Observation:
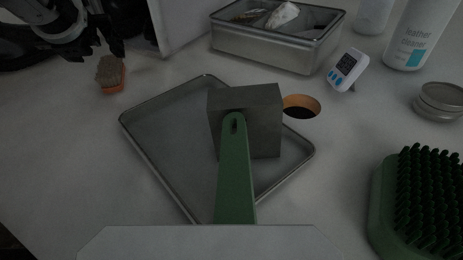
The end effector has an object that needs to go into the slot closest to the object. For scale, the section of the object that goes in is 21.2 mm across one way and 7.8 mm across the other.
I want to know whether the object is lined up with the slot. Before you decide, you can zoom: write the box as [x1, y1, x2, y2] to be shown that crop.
[180, 80, 280, 180]
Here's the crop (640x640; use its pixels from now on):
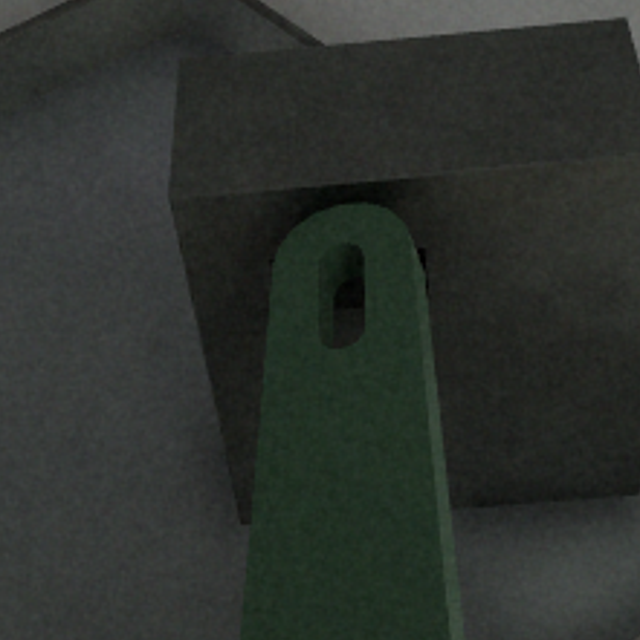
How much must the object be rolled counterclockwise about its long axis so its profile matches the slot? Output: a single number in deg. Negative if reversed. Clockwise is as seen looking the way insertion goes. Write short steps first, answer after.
Across its leading end, its midline runs from (315, 228) to (382, 214)
Matched to the slot, that would run from (313, 223) to (383, 219)
So it's rolled about 11° counterclockwise
=> -11
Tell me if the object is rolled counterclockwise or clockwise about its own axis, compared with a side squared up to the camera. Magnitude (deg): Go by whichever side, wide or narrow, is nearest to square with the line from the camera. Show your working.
Across its leading end, its midline runs from (315, 228) to (382, 214)
Square to the camera, that would run from (313, 221) to (383, 221)
So it's rolled about 16° counterclockwise
=> counterclockwise, 16°
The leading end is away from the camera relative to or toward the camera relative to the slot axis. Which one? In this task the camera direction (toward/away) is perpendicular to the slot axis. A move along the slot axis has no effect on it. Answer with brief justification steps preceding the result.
Leading end at (348, 221), slot at (346, 281)
Gap along the axis ≈ 2.3 mm
Pushed straight in, it lands at (348, 211)
Its miss has a component of 70.0 px toward the camera
Scale that way ≈ 4.77 px/mm
Offset = 70.0 / 4.77 = 14.7 mm
=> toward
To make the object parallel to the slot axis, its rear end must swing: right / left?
right
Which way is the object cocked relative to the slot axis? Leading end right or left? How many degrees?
right, 2°
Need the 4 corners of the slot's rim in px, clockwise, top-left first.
(261, 260), (425, 246), (429, 302), (271, 316)
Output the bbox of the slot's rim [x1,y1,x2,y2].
[261, 246, 429, 316]
